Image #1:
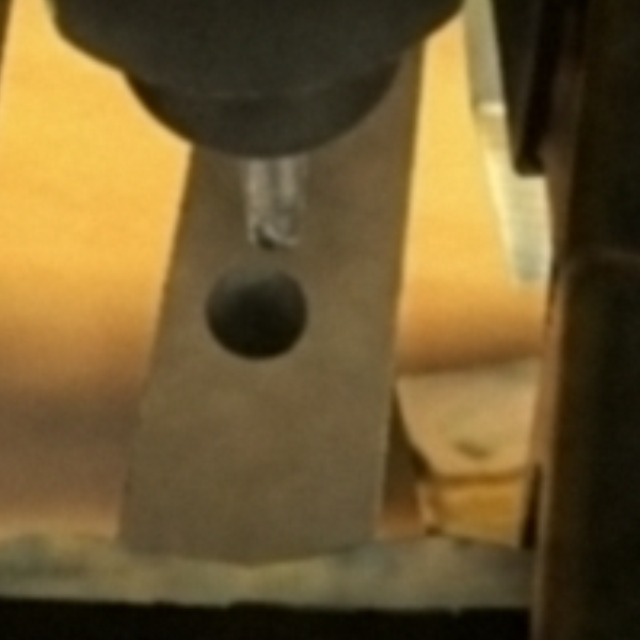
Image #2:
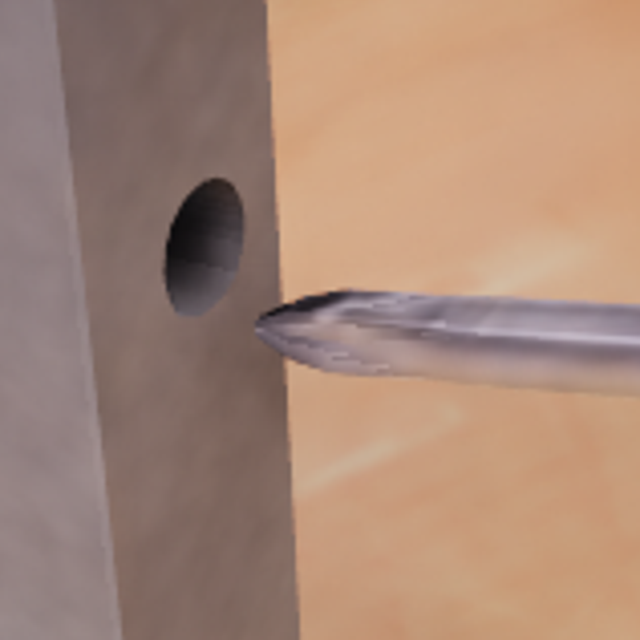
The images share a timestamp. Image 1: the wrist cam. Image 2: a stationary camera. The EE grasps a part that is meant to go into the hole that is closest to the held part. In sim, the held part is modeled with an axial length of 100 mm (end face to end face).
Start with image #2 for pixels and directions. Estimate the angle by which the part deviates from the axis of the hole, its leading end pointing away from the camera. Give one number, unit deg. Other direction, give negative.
0
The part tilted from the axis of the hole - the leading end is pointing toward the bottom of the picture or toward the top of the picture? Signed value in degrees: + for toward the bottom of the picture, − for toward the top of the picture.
8
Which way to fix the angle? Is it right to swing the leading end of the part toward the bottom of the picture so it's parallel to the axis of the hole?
no
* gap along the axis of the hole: 5 mm
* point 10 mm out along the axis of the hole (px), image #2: (329, 276)
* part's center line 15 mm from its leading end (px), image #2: (463, 340)
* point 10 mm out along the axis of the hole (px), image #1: (263, 257)
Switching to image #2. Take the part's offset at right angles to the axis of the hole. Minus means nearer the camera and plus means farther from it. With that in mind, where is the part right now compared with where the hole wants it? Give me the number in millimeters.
+1 mm
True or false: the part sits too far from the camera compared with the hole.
True
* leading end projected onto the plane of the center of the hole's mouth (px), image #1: (274, 271)
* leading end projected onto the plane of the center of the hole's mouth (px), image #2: (200, 311)
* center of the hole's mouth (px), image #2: (204, 249)
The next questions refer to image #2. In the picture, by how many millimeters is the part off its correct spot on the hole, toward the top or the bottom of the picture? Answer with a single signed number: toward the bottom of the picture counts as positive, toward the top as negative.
+4 mm
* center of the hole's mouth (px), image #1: (257, 310)
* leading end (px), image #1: (277, 246)
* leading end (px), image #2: (258, 325)
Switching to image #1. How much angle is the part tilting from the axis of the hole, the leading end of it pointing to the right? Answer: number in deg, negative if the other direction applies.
4
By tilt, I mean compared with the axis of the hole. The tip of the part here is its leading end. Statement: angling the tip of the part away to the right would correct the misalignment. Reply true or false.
false
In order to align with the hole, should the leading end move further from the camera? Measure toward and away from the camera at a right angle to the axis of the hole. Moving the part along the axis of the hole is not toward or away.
no
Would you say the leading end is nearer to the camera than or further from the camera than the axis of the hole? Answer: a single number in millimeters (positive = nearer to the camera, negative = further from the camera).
-4
